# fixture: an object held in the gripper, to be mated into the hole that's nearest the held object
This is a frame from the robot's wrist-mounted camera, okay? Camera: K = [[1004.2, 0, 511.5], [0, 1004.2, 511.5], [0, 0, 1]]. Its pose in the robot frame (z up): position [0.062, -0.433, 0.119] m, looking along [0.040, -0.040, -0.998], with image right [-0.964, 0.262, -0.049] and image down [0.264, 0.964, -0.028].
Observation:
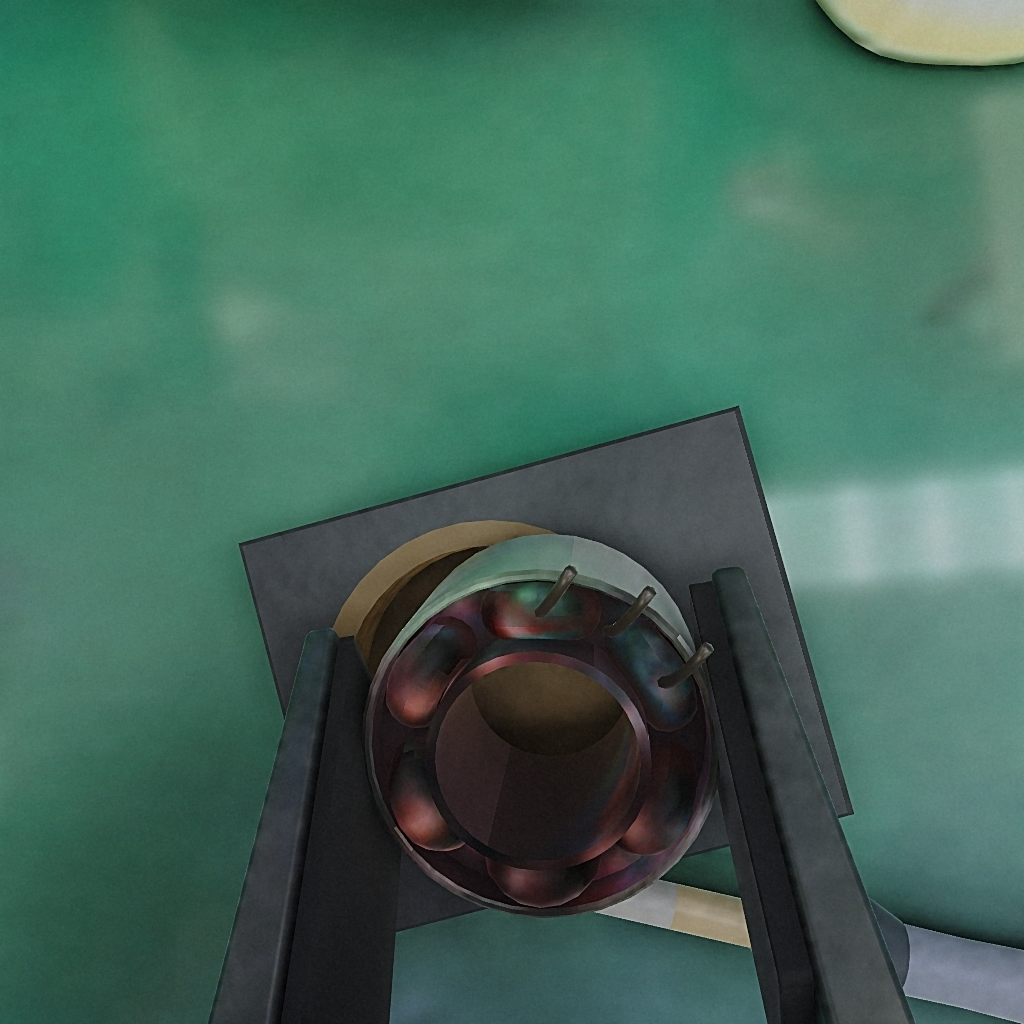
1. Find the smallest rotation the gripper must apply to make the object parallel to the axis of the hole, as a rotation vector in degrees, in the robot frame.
[7, -4, 0]
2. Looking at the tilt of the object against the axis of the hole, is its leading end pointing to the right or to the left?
right
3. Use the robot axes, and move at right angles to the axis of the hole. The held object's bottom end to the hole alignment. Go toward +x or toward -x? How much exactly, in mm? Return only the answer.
11 mm +x
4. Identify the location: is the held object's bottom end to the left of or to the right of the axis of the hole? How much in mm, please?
10 mm right
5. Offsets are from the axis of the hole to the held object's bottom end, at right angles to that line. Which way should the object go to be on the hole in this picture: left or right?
left
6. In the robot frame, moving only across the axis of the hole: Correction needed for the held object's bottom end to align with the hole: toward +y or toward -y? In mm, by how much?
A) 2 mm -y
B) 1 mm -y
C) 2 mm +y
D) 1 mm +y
C
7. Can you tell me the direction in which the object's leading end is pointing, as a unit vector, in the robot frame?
[-0.07, -0.13, -0.99]
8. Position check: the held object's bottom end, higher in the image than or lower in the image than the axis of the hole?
higher
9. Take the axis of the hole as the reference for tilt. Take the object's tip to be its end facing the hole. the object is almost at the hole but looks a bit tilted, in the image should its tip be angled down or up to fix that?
its tip should be angled down.
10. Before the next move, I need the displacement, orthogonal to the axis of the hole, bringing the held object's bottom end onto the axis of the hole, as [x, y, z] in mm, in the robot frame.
[10.9, 1.6, 0.0]
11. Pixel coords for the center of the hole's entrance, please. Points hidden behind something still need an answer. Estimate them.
x=490, y=693
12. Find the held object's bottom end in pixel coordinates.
x=550, y=676
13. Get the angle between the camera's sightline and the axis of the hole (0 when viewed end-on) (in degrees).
10
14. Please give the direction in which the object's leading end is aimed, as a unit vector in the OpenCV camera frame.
[0.08, -0.12, 0.99]
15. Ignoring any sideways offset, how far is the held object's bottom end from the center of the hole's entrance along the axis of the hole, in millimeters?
Unclear from nearly end-on: about 4 to 22 mm. A side view would settle it.
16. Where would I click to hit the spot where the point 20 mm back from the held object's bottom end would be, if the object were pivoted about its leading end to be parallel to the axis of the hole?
x=548, y=696
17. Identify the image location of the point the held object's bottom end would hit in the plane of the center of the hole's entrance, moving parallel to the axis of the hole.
x=551, y=667
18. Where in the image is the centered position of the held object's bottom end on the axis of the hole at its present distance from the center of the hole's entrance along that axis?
x=486, y=704
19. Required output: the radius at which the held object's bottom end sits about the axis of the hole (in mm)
11
